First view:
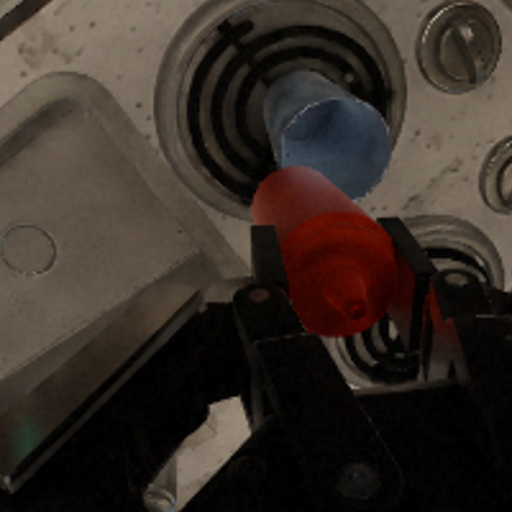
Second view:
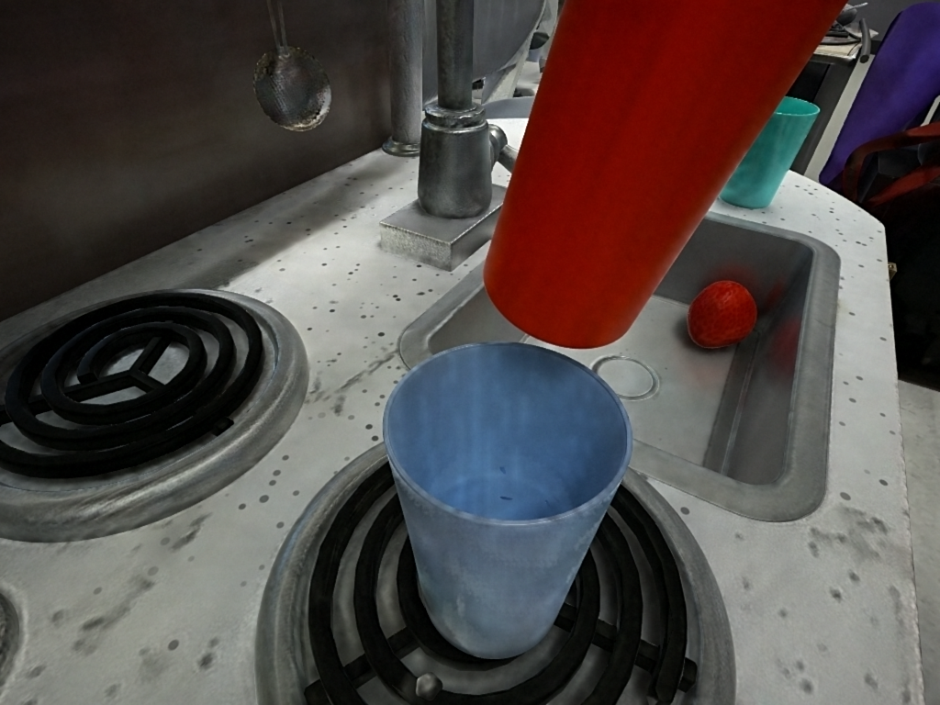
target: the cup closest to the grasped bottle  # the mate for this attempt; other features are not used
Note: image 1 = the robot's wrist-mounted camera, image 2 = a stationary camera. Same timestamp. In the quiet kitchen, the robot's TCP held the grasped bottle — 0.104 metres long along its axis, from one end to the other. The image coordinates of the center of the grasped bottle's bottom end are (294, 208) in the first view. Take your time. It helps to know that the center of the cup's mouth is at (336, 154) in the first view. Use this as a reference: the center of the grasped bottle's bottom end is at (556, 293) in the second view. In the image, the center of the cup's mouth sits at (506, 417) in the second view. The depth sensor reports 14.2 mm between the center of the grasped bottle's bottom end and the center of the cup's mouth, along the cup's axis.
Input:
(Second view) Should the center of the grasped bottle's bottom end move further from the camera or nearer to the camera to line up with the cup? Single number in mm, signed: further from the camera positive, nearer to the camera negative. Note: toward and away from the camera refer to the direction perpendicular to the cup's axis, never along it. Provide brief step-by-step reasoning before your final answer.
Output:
The second view: leading end at (556, 293), cup at (506, 417)
The first view: leading end at (294, 208), cup at (336, 154)
Let g be the gap along the axis, d the offset away from the second view's camera, and s the offset to the right in the second view
s ≈ 6.8 mm
In the second view it looks 27.2 mm out along the axis: 0.69 g + 0.73 d - 0.03 s = 27.2
In the first view it looks -25.3 mm across the axis (right is positive): -0.98 d - 0.22 s = -25.3
Solving: g = 14.0 mm, d = 24.3 mm
Answer: -24.3
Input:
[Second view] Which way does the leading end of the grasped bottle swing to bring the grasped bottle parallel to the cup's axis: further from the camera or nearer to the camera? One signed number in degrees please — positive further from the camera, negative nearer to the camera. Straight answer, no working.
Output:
-7
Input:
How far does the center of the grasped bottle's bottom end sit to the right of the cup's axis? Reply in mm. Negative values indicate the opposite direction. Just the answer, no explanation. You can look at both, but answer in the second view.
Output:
+6.8
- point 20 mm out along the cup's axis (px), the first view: (351, 173)
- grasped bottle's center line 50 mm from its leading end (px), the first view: (316, 243)
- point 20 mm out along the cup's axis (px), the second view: (514, 337)
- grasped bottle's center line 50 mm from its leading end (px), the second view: (676, 38)
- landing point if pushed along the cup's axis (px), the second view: (548, 344)
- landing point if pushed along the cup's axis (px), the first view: (286, 193)
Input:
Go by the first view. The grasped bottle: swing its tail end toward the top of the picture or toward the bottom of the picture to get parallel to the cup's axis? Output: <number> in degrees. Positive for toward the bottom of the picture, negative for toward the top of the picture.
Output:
+13
